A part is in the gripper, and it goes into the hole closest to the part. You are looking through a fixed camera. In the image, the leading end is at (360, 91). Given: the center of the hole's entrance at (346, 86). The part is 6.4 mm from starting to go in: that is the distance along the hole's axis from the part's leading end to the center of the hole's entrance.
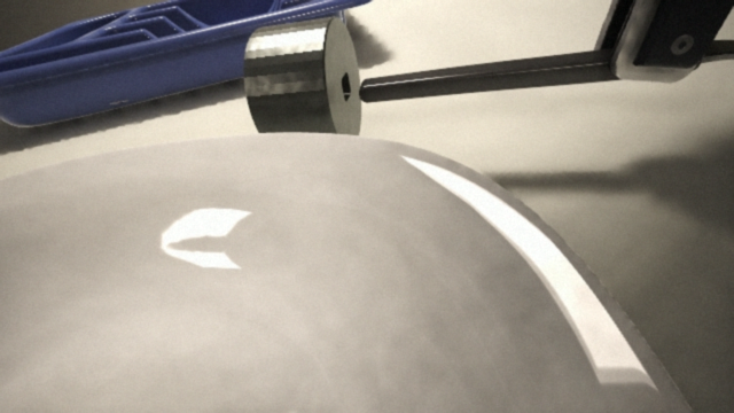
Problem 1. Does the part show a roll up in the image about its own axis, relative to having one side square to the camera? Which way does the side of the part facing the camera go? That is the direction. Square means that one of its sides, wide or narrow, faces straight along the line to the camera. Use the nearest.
No
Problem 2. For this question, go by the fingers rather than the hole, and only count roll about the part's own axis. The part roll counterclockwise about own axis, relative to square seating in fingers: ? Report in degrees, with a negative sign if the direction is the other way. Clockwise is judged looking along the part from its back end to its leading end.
8
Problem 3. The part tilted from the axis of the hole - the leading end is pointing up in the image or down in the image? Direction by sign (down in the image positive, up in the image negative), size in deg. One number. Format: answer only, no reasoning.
0
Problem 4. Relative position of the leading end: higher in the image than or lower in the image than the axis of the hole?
Lower
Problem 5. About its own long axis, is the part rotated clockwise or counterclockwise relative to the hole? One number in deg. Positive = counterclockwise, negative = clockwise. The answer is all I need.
6
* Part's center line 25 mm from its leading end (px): (423, 85)
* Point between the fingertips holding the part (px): (635, 69)
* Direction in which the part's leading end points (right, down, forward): [-0.97, 0.02, 0.23]
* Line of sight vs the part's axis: 77°
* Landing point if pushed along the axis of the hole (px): (344, 92)
